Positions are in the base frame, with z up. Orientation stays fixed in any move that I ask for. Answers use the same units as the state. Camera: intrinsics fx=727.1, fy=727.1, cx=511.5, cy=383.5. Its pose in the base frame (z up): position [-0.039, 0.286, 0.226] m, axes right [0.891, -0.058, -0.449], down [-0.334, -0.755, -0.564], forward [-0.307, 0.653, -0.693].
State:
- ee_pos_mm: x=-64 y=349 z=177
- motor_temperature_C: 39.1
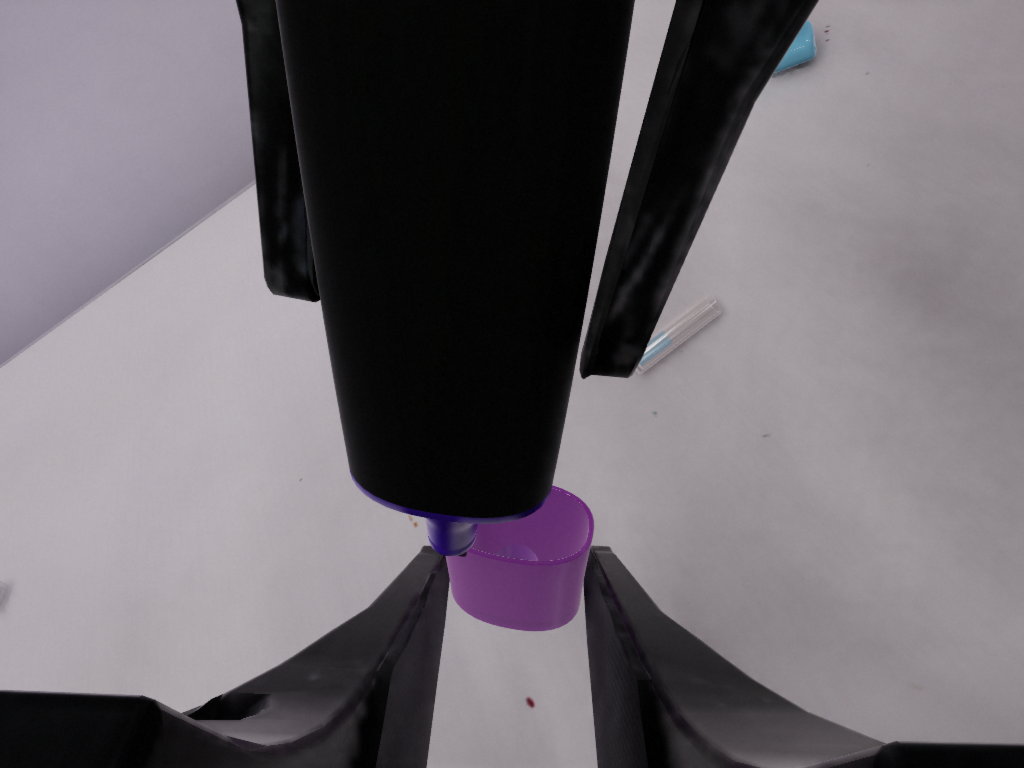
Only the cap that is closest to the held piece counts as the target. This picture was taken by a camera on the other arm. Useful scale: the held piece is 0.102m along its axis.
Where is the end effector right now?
x=-64 y=349 z=177

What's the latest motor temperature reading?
39.1 C
